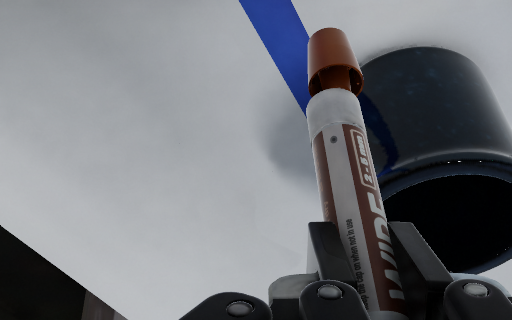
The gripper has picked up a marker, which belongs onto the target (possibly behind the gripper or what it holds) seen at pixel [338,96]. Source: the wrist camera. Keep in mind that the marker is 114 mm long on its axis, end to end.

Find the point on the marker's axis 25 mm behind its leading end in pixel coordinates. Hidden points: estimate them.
(343, 162)
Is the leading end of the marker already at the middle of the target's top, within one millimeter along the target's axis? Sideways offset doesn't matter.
yes
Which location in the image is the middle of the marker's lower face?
(332, 108)
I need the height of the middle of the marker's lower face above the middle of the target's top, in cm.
0.05
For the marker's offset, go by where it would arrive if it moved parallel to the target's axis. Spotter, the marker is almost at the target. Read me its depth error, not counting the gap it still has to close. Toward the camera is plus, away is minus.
-4.2 mm
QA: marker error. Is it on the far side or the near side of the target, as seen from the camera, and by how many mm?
Far side, 4.2 mm
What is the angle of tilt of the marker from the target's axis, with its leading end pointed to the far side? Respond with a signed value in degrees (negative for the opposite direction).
1
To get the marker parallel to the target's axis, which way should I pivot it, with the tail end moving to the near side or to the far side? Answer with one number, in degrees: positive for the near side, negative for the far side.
-1
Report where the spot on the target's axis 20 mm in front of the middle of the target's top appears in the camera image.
(346, 140)
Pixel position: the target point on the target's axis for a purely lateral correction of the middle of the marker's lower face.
(338, 97)
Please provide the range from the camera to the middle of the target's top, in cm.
20.5 cm
